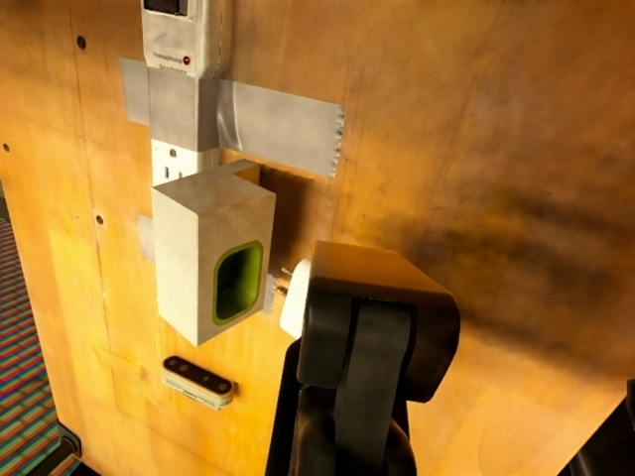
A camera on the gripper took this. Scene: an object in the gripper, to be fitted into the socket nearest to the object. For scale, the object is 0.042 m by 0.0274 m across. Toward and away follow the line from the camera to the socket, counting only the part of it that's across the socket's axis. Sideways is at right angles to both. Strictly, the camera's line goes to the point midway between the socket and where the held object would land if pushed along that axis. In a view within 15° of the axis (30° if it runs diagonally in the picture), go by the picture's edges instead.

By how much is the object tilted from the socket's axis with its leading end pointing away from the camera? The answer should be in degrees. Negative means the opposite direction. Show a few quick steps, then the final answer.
If it were straight, the object would be seen about 58° from end-on
It's seen about 58° from end-on
Its back end leans 58 - 58 = 0°
=> 0
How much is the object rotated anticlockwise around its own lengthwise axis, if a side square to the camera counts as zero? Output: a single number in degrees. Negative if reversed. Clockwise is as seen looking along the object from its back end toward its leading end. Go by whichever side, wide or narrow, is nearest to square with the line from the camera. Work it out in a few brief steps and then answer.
Across its leading end, its midline runs from (277, 288) to (283, 265)
Square to the camera, that would run from (273, 288) to (287, 266)
So it's rolled about 30° anticlockwise
=> 30
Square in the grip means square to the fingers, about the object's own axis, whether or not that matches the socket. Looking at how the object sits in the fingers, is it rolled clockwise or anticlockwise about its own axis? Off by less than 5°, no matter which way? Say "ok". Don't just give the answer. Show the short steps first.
Across its leading end, its midline runs from (277, 288) to (283, 265)
Square in the fingers, that would run from (279, 288) to (282, 266)
So it's rolled about 10° clockwise
=> Clockwise
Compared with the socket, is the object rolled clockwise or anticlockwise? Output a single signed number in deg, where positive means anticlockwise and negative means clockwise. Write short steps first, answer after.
Across its leading end, its midline runs from (277, 288) to (283, 265)
Matched to the socket, that would run from (279, 288) to (282, 266)
So it's rolled about 11° clockwise
=> -11
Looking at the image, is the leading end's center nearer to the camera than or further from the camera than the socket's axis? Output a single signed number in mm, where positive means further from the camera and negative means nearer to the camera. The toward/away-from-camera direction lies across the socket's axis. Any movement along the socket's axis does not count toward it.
-9.9
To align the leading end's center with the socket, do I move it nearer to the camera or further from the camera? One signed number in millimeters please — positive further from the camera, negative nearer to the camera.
9.9
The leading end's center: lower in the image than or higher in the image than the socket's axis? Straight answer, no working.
Higher
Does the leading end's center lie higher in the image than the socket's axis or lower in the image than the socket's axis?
Higher
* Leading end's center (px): (280, 277)
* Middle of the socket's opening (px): (238, 283)
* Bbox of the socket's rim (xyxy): [216, 246, 260, 319]
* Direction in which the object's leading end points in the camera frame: [-0.77, -0.39, 0.50]
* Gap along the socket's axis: 28.5 mm
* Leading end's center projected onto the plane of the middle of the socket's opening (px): (245, 255)
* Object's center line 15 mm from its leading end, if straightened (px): (301, 290)
